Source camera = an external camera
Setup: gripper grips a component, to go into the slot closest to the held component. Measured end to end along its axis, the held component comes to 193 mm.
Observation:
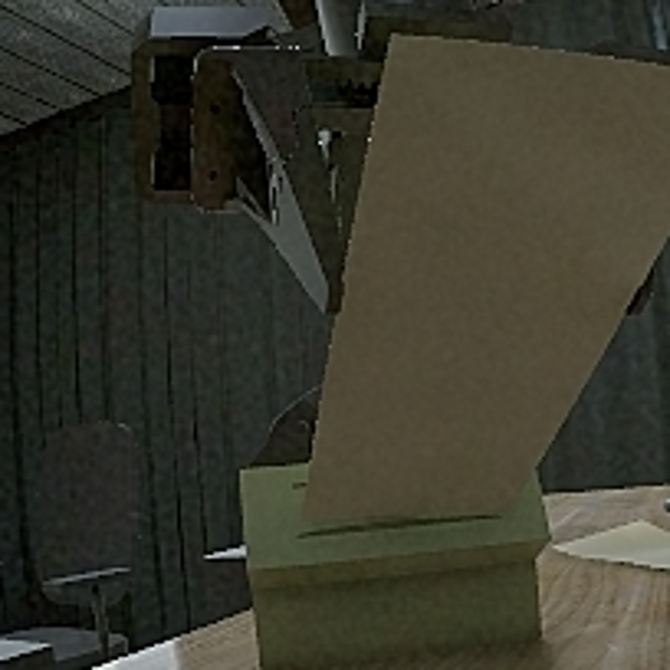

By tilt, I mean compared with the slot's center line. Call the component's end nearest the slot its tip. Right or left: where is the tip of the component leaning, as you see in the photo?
left

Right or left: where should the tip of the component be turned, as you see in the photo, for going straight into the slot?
right

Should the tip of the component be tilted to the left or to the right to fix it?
The tip should be tilted to the right.

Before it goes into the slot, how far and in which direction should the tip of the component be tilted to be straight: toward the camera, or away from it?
7° away from the camera
